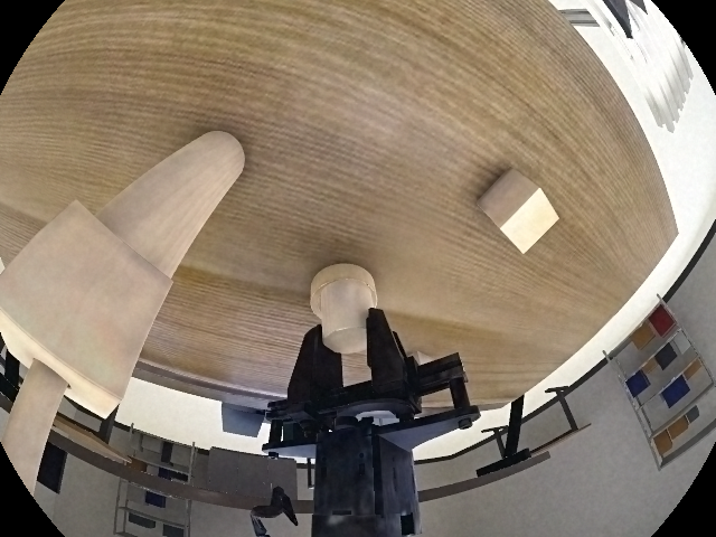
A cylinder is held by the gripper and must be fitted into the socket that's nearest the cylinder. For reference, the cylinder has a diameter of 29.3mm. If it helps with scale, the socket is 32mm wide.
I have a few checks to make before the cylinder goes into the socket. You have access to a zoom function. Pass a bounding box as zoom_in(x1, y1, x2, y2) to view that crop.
zoom_in(270, 200, 420, 350)
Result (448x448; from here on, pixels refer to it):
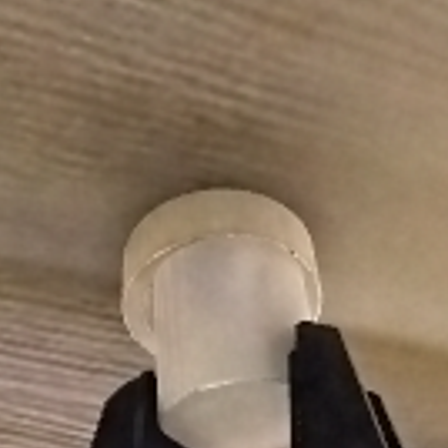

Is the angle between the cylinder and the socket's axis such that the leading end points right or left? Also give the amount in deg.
1 degree left

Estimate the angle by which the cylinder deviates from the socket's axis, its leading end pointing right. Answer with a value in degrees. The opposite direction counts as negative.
-1

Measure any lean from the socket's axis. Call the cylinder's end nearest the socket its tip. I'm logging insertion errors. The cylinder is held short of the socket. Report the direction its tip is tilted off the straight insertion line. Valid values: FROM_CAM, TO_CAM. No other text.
TO_CAM

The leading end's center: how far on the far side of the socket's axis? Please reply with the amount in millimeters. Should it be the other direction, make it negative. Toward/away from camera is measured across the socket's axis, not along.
-11.1

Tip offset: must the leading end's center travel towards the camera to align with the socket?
no
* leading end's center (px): [227, 283]
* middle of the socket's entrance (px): [222, 310]
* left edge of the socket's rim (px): [143, 316]
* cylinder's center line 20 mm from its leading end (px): [237, 370]
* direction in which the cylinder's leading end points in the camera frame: [-0.11, -0.73, 0.67]
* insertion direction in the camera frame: [-0.10, -0.64, 0.77]
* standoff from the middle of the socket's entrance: 3.2 mm
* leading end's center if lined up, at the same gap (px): [223, 321]
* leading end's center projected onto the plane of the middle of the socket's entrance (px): [226, 272]
